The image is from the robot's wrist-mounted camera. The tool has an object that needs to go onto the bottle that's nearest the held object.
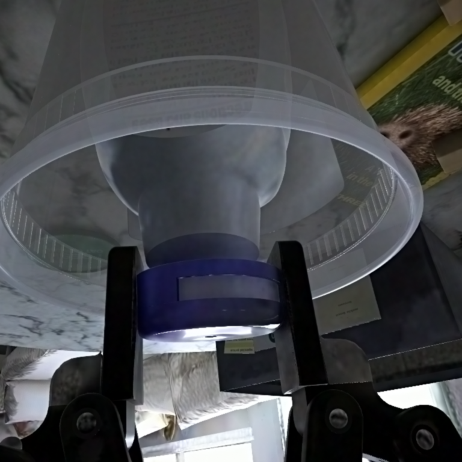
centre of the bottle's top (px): (203, 259)
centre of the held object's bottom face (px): (208, 278)
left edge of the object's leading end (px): (134, 282)
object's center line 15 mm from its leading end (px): (210, 334)
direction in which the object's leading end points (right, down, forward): [-0.06, -0.94, 0.33]
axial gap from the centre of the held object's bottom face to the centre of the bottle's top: 4 mm
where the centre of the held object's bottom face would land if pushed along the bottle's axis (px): (207, 266)
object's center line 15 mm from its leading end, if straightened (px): (212, 332)
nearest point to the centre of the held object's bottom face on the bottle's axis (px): (204, 271)
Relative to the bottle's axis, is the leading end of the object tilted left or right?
right
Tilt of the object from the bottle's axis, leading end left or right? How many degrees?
right, 1.6°
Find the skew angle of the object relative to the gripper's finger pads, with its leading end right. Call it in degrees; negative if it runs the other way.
0.5
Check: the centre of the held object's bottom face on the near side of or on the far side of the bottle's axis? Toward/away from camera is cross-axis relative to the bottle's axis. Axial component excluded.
far side
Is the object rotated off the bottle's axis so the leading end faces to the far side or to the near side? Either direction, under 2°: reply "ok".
near side
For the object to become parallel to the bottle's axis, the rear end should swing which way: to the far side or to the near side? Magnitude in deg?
near side, 8.6°
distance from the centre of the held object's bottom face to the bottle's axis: 5 mm
